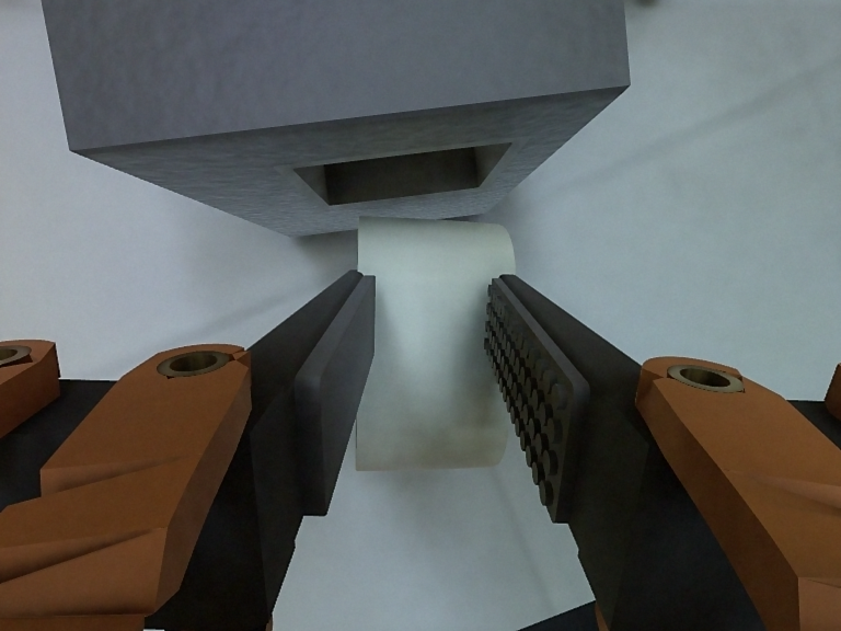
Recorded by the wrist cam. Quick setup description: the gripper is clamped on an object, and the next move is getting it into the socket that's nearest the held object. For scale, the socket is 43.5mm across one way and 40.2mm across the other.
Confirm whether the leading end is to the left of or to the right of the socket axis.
right
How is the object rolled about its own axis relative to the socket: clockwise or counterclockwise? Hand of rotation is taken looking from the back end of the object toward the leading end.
clockwise
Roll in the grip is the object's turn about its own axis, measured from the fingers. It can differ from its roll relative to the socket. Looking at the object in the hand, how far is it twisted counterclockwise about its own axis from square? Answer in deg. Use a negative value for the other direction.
-9
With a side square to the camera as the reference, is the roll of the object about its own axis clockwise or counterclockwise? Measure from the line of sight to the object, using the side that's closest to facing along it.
clockwise
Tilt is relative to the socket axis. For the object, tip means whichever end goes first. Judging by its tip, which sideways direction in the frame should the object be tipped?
Left
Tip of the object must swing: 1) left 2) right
1
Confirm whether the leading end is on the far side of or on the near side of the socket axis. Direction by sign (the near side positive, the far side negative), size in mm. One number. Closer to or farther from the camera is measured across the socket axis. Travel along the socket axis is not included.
-24.8
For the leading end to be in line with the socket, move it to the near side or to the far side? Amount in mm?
near side, 24.8 mm
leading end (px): (428, 220)
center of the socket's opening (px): (403, 180)
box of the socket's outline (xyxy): [291, 141, 514, 206]
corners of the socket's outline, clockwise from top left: (291, 168), (514, 141), (478, 187), (329, 206)
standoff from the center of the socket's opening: 6.8 mm
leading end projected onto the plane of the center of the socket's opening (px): (426, 197)
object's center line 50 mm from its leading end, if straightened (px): (448, 382)
